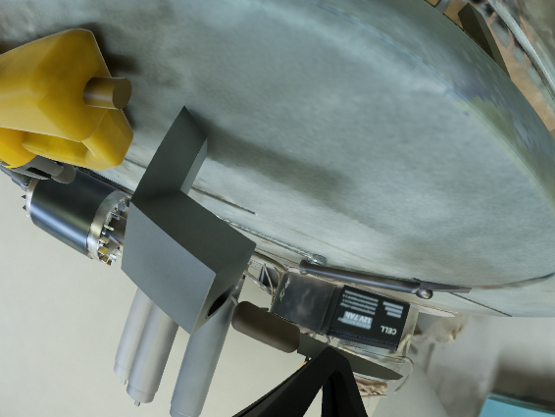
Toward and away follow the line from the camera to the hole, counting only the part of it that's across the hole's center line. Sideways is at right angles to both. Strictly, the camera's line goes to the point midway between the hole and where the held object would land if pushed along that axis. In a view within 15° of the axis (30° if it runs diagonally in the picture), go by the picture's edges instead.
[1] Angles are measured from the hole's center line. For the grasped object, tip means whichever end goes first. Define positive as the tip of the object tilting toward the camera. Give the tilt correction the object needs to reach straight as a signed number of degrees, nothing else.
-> -22
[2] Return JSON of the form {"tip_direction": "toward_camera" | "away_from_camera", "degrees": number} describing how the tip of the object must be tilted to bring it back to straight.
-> {"tip_direction": "away_from_camera", "degrees": 22}
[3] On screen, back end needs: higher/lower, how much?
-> Lower, 9°
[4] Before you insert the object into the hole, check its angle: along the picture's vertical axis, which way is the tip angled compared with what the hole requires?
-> Down
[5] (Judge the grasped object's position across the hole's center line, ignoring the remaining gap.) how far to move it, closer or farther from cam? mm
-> closer, 3 mm
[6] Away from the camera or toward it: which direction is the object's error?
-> Away from the camera.
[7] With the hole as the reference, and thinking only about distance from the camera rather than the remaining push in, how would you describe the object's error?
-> Further from the camera than the target
